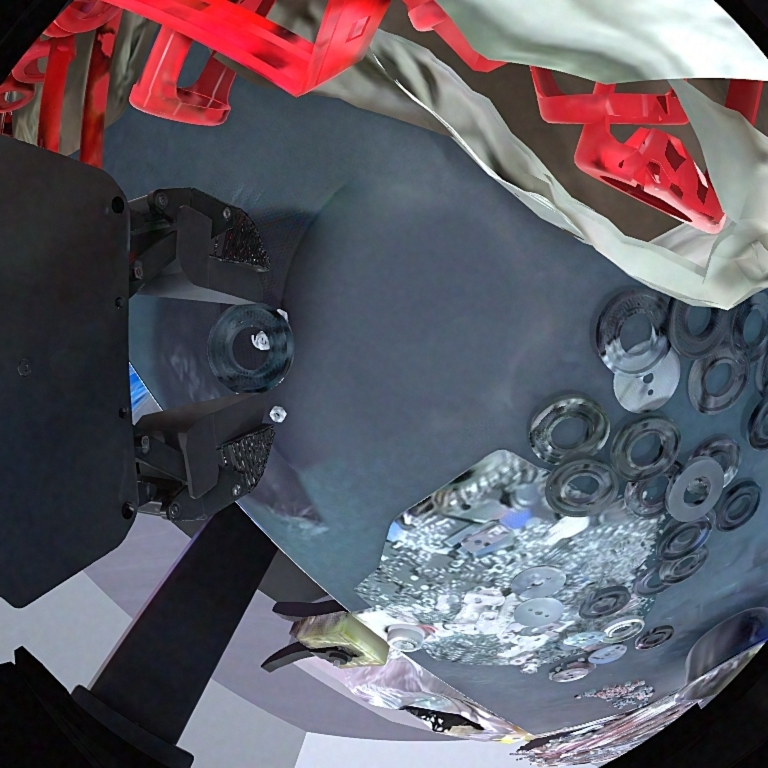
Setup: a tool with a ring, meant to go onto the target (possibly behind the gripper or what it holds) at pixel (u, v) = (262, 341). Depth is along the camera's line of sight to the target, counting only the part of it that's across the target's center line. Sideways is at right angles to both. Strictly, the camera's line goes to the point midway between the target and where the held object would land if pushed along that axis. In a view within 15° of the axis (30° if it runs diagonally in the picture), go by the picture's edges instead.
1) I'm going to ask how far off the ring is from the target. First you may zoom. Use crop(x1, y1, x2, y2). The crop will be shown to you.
crop(200, 300, 340, 440)
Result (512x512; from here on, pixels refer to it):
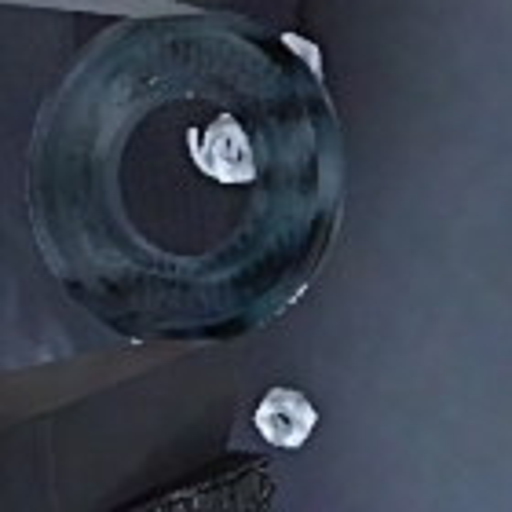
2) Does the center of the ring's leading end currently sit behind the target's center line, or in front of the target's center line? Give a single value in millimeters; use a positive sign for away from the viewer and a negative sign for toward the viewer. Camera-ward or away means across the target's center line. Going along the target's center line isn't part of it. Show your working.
Leading end at [190, 176], target at [227, 152]
Gap along the axis ≈ 10.7 mm
Pushed straight on, it lands at [225, 152]
Its miss has a component of 1.1 px away from the viewer
Scale that way ≈ 5.5 px/mm
Offset = 1.1 / 5.5 = 0.2 mm
So: 0.2
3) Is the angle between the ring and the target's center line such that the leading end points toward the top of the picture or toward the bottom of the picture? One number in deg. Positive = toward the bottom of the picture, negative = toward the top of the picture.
12
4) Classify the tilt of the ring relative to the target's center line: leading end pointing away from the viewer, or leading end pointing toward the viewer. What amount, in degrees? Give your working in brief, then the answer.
Leading end at [190, 176]
10 mm back along its center line: [164, 176]
If it were straight, that would be at [155, 201]
The difference has a component of 18.3 px toward the viewer
At about 5.77 px/mm, that's 18.3 / 5.77 = 3.2 mm
Its tail end leans asin(3.2 / 10) = 19° that way, so its leading end points away from the viewer
So: Away, 19 deg
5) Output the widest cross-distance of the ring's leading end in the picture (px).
329 px
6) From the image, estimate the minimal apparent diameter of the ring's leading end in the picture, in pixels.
300 px
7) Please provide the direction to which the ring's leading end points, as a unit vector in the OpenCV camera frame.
[0.02, -0.09, 1.00]
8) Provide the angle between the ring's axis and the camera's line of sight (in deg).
21 deg
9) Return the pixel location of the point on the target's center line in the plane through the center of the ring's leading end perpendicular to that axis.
[192, 177]
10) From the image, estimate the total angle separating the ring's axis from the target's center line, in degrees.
22 deg
